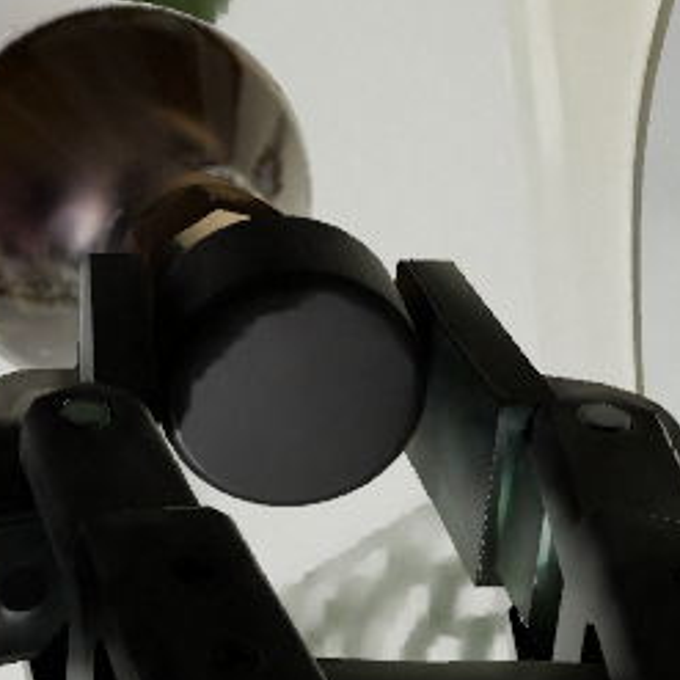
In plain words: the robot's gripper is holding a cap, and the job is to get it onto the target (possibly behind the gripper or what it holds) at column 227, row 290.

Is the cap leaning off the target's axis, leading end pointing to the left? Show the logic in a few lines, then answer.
Leading end at (273, 329)
10 mm back along its center line: (286, 373)
If it were straight, that would be at (303, 355)
The difference has a component of 15.1 px to the left
At about 8.31 px/mm, that's 15.1 / 8.31 = 1.8 mm
Its back end leans asin(1.8 / 10) = 10° that way, so its leading end points to the right
Answer: no
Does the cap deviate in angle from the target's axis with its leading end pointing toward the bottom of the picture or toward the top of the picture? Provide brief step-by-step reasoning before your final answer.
Leading end at (273, 329)
10 mm back along its center line: (286, 373)
If it were straight, that would be at (303, 355)
The difference has a component of 17.8 px toward the bottom of the picture
At about 8.45 px/mm, that's 17.8 / 8.45 = 2.1 mm
Its back end leans asin(2.1 / 10) = 12° that way, so its leading end points toward the top of the picture
Answer: up
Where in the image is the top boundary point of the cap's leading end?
(280, 213)
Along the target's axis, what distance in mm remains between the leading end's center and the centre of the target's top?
17.9 mm
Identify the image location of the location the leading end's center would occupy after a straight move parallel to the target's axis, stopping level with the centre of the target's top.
(227, 289)
